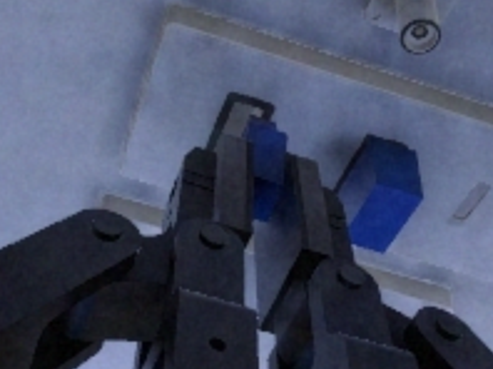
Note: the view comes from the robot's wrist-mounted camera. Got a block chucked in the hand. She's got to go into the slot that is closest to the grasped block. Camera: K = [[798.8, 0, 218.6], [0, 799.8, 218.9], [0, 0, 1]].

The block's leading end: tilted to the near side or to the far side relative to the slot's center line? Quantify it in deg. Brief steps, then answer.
Leading end at (250, 151)
20 mm back along its center line: (254, 186)
If it were straight, that would be at (245, 209)
The difference has a component of 20.4 px to the near side
At about 3.18 px/mm, that's 20.4 / 3.18 = 6.4 mm
Its back end leans asin(6.4 / 20) = 19° that way, so its leading end points to the far side
Final answer: Far side, 19°

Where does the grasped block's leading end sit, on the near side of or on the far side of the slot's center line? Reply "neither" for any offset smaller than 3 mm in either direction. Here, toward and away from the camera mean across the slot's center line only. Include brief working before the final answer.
Leading end at (250, 151), slot at (236, 134)
Gap along the axis ≈ 4.6 mm
Pushed straight in, it lands at (251, 139)
Its miss has a component of 3.4 px to the far side
Scale that way ≈ 3.1 px/mm
Offset = 3.4 / 3.1 = 1.1 mm
Final answer: neither
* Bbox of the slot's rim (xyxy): [210, 100, 264, 165]
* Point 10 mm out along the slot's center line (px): (234, 161)
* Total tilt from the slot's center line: 19°
